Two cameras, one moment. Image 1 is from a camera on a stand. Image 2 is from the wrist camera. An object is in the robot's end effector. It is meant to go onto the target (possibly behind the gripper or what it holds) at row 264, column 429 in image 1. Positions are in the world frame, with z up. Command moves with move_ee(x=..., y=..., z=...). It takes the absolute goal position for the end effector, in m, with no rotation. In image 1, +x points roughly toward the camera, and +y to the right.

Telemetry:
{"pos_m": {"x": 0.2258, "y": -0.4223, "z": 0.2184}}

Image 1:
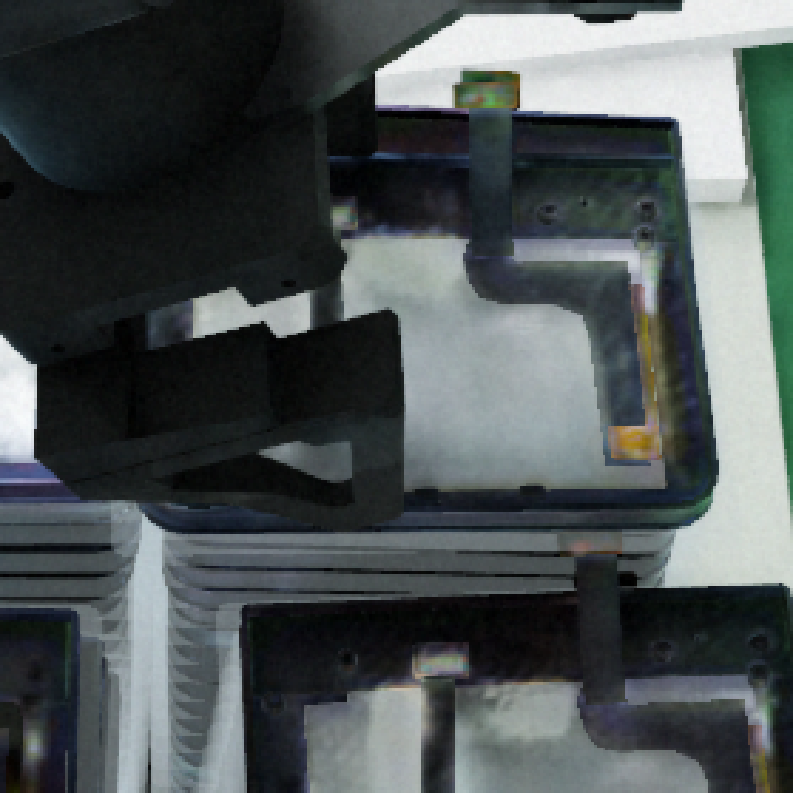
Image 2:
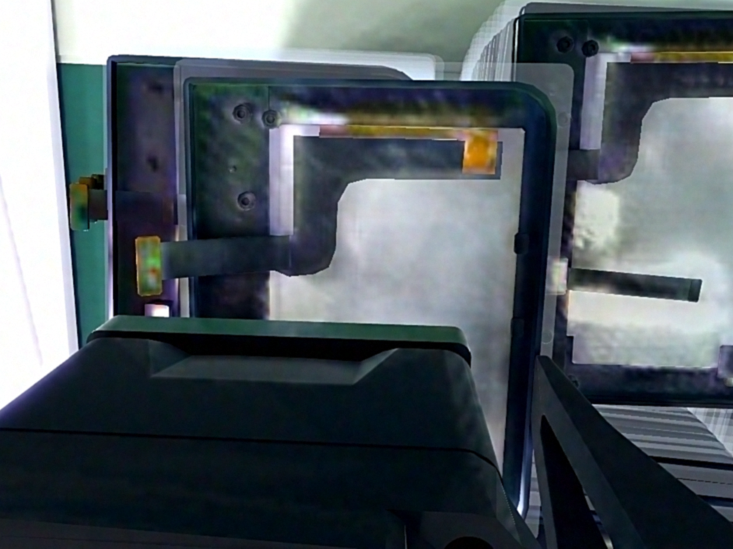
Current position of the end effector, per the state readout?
{"x": 0.2258, "y": -0.4223, "z": 0.2184}
